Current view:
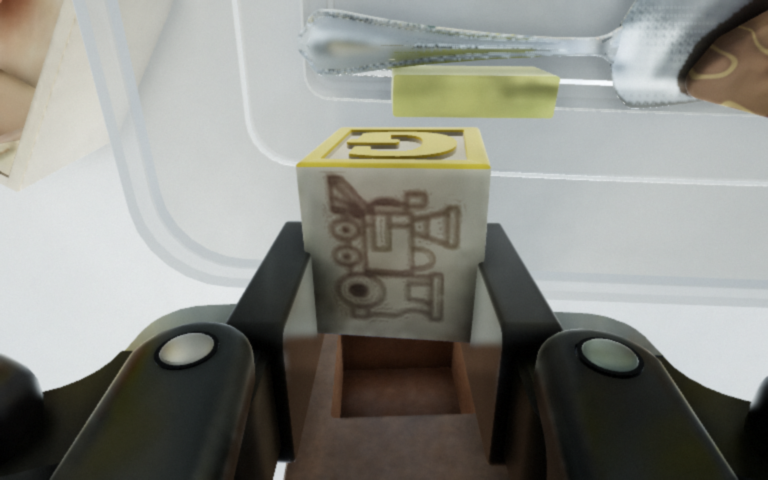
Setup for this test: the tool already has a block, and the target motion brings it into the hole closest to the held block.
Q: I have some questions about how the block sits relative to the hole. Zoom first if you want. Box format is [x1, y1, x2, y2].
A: [130, 10, 600, 480]
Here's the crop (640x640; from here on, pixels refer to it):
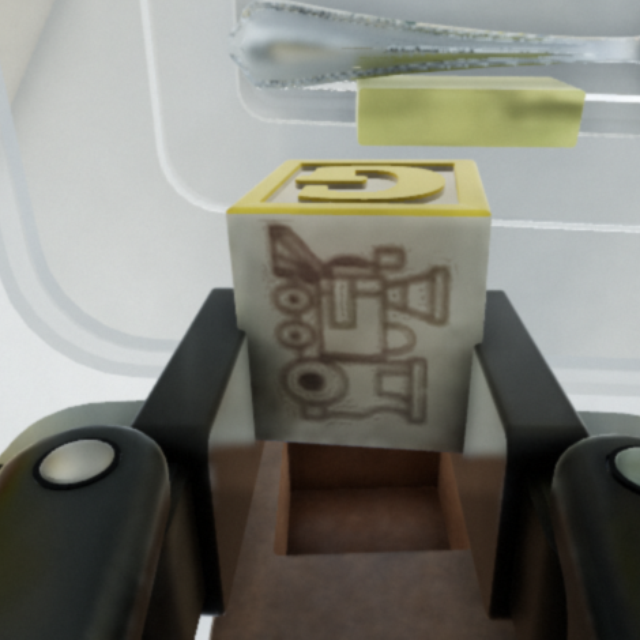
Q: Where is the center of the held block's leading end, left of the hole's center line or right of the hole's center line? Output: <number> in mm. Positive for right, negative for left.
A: -0.2
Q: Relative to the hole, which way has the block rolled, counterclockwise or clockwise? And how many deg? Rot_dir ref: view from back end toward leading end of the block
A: Clockwise, 10 deg
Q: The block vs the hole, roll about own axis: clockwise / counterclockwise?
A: Clockwise
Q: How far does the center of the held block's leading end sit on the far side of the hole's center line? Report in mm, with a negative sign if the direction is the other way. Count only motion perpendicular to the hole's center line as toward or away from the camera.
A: -0.5
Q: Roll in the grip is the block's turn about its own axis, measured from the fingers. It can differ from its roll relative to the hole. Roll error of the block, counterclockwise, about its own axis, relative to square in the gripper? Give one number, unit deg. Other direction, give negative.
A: -7
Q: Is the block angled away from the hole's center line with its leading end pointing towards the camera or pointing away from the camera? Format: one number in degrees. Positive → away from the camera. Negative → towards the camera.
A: -4
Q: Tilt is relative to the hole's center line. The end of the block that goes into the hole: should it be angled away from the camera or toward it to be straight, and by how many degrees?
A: Away from the camera, 4°
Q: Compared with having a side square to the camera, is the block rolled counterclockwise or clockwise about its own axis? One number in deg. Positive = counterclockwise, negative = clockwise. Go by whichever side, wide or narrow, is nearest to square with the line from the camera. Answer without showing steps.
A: -6
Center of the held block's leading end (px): [370, 387]
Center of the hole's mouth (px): [370, 474]
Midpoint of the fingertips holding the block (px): [357, 351]
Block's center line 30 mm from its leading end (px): [368, 183]
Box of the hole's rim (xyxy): [273, 413, 480, 555]
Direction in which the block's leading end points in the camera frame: [0.02, 0.91, 0.42]
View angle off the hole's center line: 46 deg
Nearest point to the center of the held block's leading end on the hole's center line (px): [371, 385]
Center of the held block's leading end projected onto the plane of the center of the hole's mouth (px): [368, 477]
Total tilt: 4 deg
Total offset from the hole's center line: 0.6 mm
